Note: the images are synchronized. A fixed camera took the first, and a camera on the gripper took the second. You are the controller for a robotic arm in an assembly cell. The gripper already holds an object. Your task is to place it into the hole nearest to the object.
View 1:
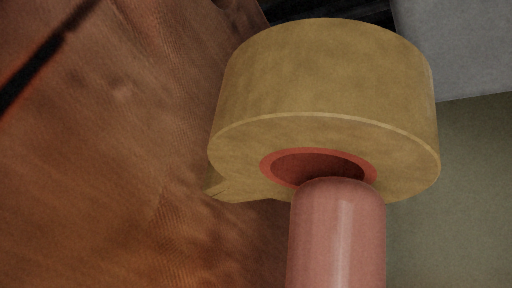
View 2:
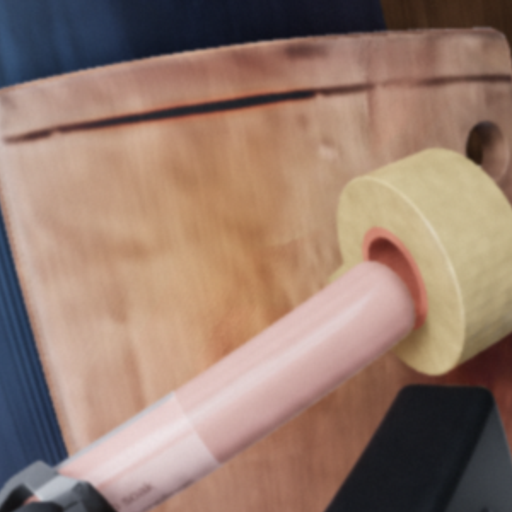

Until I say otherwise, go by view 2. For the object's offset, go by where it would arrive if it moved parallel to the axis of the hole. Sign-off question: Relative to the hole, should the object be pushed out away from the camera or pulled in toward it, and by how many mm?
Out away from the camera, 6.9 mm
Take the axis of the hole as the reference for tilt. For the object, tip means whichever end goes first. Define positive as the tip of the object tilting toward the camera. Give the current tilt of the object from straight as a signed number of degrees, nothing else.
8.9
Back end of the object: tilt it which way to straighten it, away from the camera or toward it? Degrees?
Toward the camera, 8.9°
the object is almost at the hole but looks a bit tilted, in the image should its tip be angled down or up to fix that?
its tip should be angled down.
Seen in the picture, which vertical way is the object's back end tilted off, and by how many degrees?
Down, 9.6°
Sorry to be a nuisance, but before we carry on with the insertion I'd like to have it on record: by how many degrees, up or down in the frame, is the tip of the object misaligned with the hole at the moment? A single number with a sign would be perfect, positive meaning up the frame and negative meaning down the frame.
+9.6°
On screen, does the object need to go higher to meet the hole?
Yes
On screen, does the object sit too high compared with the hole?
No
